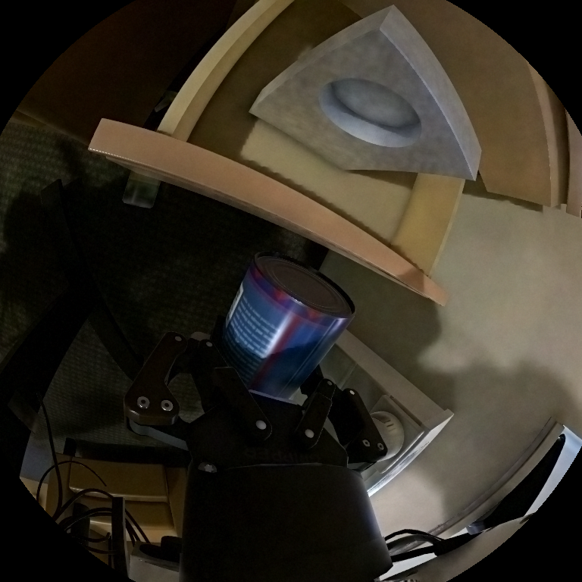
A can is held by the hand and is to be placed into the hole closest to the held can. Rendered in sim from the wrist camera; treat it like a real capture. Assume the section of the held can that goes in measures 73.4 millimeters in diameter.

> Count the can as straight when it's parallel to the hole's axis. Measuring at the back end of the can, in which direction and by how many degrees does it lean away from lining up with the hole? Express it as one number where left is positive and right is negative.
+6°
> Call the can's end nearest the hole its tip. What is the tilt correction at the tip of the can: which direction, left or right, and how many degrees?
Left, 6°
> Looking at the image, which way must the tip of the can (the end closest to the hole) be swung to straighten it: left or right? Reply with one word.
left
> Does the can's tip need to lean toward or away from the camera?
It needs to lean away from the camera.
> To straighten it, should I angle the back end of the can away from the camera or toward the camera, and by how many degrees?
Toward the camera, 9 degrees
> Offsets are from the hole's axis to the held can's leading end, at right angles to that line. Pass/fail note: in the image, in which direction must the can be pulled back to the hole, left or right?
Left
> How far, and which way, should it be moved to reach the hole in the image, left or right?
6.5 mm left
